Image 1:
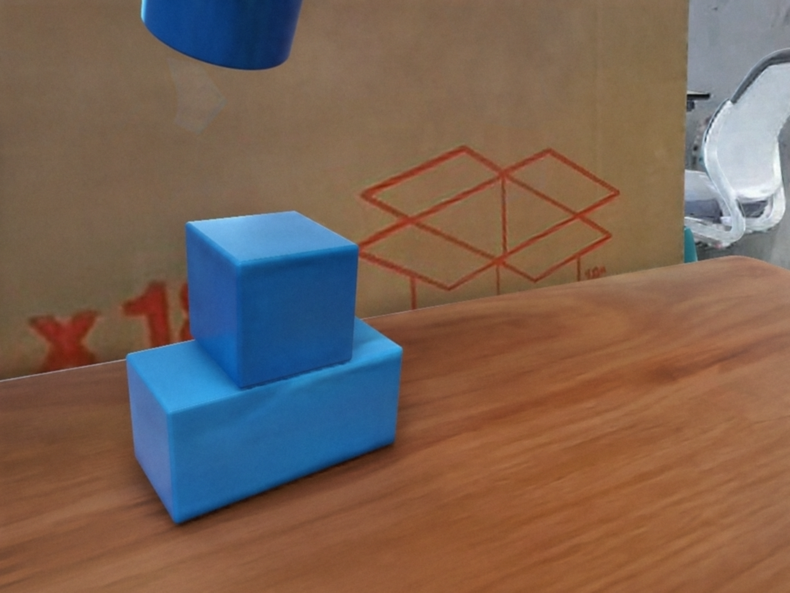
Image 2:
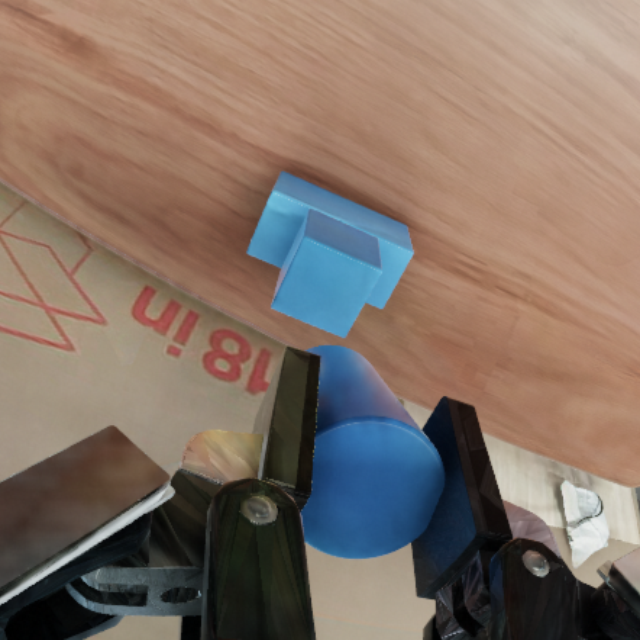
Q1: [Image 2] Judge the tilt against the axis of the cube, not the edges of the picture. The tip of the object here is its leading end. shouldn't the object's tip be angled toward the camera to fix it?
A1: yes

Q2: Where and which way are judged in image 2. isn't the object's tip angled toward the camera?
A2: no

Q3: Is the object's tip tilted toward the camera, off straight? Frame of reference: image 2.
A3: No.

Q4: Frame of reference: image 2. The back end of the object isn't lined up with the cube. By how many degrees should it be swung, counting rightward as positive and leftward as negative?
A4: -6°

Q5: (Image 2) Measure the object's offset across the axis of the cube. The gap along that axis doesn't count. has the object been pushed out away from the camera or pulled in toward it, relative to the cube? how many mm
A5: pushed out away from the camera, 12 mm

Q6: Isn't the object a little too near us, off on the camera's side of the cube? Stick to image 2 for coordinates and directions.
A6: No

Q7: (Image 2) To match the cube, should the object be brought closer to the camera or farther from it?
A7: Closer

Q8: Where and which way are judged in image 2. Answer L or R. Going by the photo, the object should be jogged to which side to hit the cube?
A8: L

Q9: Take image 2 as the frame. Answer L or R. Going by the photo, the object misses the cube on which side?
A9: R

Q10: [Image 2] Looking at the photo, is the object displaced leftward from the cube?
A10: No
